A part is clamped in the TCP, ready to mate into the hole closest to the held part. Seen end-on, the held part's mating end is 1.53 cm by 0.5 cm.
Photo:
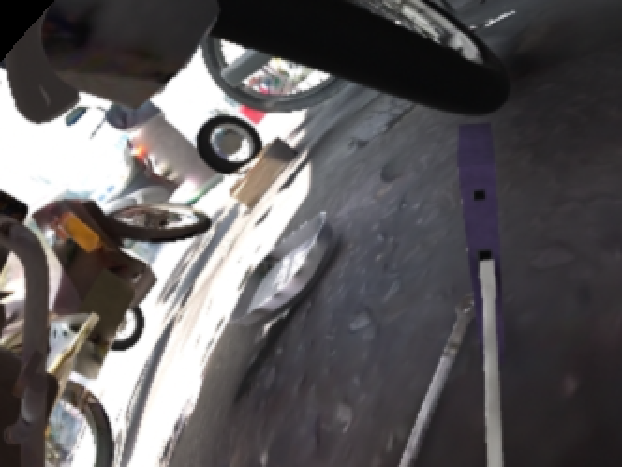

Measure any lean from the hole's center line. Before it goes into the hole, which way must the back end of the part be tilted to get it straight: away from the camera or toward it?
The back end must be tilted 2° away from the camera.
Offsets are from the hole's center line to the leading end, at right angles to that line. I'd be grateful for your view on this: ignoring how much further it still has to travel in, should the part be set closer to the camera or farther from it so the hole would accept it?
farther
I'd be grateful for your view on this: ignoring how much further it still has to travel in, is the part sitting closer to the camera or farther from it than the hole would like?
closer
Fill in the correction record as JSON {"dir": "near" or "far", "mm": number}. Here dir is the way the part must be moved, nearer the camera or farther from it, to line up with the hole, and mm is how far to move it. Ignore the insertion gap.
{"dir": "far", "mm": 4}
